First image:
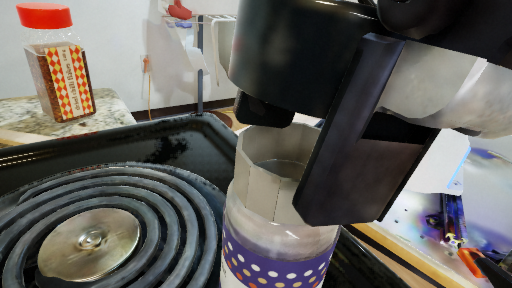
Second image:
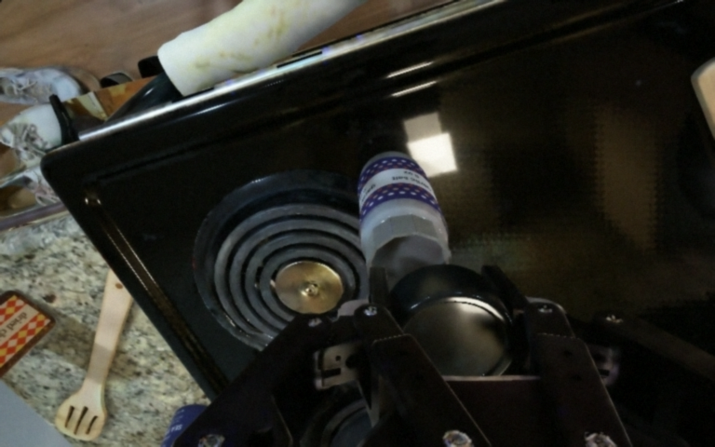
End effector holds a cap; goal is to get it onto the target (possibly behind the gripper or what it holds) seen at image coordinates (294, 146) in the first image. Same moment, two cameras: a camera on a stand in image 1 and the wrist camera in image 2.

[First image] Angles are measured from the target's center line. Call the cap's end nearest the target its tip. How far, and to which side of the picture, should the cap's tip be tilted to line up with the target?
4.8° to the right
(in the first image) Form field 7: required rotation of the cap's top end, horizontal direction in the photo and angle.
Left, 4.8°
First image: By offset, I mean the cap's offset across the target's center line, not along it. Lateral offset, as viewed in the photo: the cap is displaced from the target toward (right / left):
Right
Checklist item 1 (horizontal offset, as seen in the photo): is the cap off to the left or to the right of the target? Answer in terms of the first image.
Right
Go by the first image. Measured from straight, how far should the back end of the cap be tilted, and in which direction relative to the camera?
3.5°, toward the camera
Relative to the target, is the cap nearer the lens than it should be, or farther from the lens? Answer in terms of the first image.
Nearer
